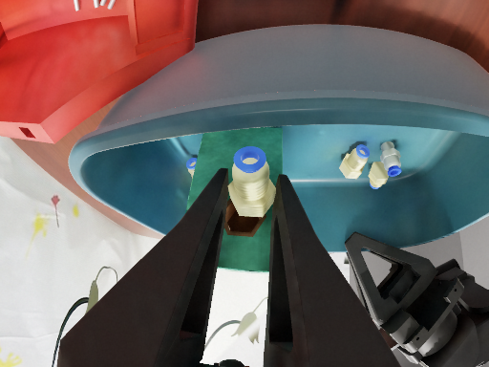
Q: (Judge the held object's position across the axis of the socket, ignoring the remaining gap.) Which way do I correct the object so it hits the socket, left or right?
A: left
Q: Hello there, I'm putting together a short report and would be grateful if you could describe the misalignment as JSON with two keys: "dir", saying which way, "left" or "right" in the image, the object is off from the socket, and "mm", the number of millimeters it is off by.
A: {"dir": "right", "mm": 5.9}
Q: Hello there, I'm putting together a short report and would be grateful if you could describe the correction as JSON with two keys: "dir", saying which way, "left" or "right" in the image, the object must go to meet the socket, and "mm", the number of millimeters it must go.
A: {"dir": "left", "mm": 5.9}
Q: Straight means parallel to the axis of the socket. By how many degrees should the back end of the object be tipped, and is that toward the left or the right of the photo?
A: 2°, toward the left.
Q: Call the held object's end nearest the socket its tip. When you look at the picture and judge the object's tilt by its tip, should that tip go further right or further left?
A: The tip should go further right.
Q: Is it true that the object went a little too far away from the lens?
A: No
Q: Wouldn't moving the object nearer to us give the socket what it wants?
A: No
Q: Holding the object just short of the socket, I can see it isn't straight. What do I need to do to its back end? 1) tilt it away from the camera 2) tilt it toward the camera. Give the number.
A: 2
